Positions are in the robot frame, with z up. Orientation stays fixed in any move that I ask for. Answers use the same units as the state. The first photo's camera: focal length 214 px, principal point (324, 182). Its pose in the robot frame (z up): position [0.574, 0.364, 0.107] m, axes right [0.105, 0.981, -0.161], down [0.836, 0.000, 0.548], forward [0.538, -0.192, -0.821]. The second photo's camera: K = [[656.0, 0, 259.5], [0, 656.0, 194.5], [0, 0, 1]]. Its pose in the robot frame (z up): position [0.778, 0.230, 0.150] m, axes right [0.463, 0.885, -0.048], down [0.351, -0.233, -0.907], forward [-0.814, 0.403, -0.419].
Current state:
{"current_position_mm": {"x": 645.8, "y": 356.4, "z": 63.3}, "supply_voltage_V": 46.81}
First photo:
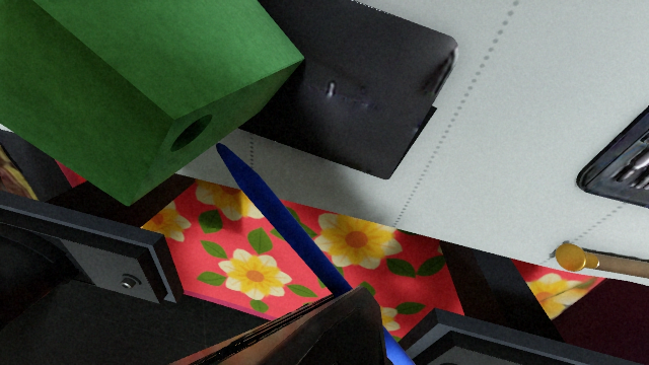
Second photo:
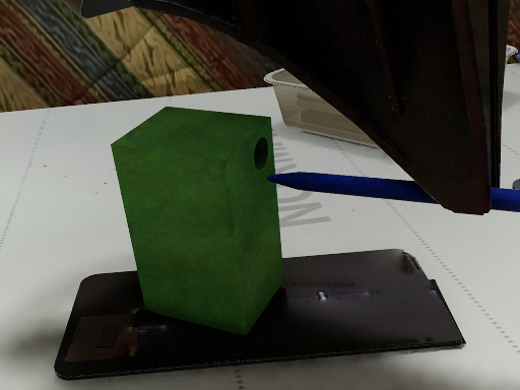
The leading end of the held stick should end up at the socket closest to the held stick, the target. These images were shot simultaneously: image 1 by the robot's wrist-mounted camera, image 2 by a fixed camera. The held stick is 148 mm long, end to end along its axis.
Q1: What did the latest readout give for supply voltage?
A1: 46.81 V

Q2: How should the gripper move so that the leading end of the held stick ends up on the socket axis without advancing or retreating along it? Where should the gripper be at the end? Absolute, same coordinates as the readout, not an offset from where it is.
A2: {"x": 643.4, "y": 359.5, "z": 70.3}

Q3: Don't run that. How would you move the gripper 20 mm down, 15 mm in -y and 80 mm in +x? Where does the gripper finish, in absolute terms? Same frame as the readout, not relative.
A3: {"x": 725.8, "y": 341.4, "z": 43.3}
